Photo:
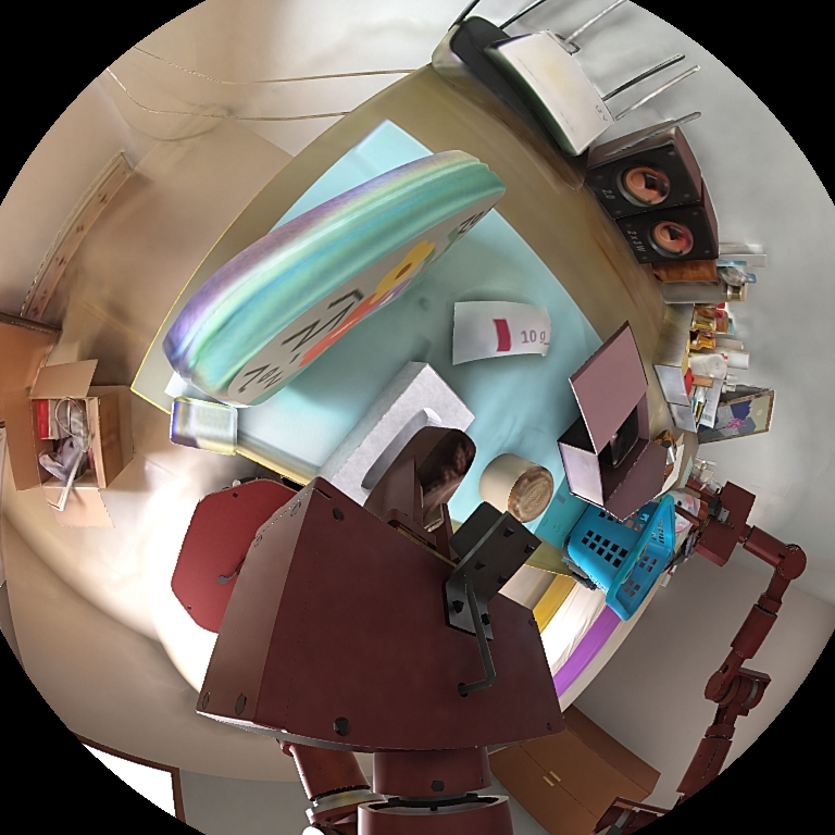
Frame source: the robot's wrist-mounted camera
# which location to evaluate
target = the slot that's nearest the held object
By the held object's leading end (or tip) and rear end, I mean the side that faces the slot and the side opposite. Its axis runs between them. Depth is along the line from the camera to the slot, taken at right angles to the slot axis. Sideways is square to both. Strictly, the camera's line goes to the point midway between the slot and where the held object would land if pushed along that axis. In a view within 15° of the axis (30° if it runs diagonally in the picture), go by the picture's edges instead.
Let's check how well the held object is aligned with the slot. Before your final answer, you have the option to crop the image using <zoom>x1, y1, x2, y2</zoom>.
<zoom>300, 380, 490, 570</zoom>
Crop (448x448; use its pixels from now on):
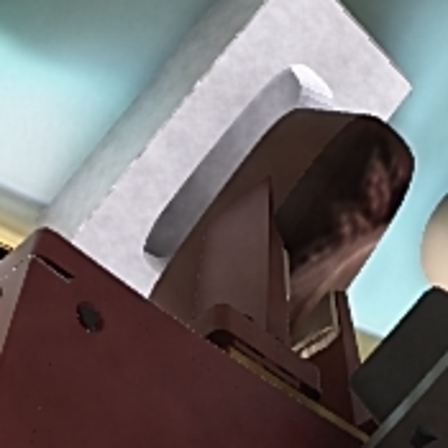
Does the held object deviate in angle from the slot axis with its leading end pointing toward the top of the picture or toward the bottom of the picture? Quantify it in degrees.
7° down
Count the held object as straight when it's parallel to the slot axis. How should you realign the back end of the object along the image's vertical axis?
Tilt it down
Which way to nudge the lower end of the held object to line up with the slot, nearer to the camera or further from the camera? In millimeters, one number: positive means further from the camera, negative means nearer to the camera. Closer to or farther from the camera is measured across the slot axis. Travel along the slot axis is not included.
2.7
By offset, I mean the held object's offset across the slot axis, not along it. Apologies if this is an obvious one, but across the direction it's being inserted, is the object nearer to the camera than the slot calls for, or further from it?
nearer
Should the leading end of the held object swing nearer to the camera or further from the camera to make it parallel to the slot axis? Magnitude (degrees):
8° nearer
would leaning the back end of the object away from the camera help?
yes
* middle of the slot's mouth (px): (241, 176)
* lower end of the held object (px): (245, 232)
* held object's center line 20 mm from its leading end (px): (276, 247)
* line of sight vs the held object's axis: 26°
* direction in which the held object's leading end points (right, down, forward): [-0.43, -0.03, 0.90]
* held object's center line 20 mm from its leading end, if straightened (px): (277, 259)
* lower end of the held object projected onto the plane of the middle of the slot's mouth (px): (211, 202)
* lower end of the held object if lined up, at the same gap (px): (278, 203)
